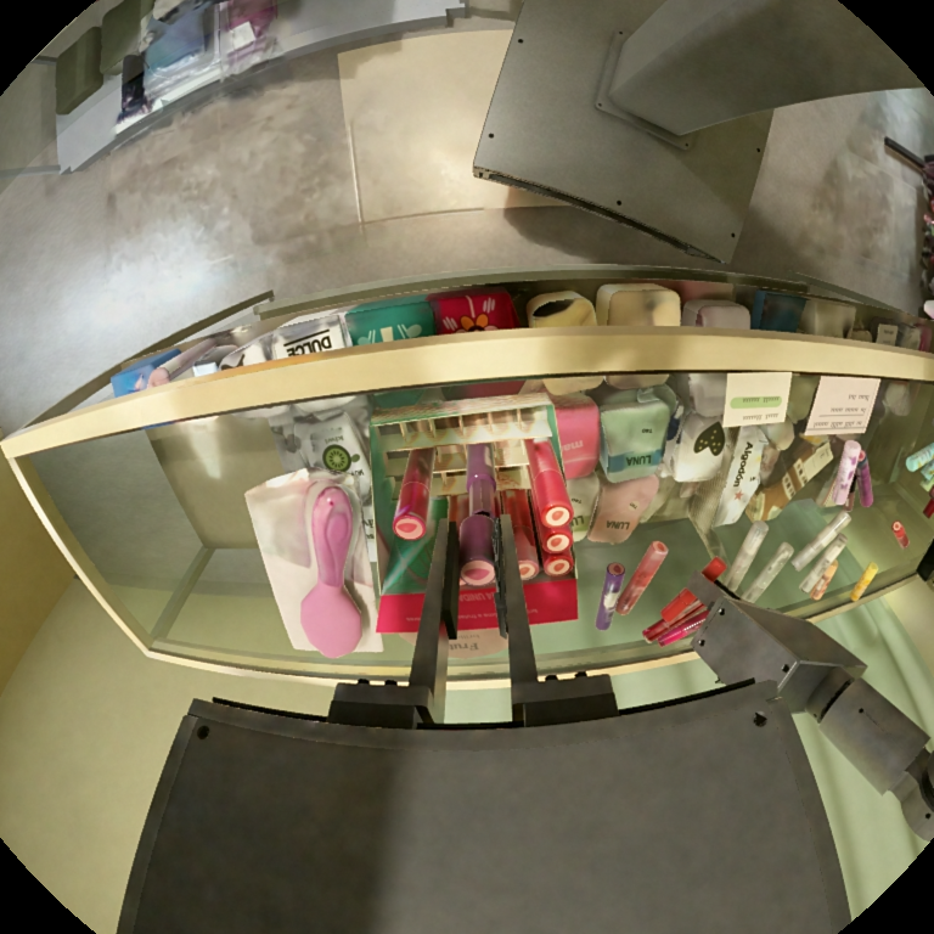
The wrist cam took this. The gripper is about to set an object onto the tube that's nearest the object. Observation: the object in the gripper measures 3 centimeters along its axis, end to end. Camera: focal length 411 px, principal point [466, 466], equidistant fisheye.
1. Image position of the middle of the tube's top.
[482, 518]
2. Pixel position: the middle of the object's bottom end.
[478, 528]
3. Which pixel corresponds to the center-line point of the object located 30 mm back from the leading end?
[477, 572]
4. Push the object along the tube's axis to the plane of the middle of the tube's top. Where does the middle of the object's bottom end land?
[477, 509]
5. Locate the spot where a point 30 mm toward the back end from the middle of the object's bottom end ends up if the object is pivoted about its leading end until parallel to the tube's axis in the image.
[479, 576]
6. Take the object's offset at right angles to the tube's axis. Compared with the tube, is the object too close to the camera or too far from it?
Too close
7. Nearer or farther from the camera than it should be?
nearer
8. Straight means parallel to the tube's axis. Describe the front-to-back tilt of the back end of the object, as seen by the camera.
Leaning toward the camera
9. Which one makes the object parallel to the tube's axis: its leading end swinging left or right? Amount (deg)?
Left, 1 deg
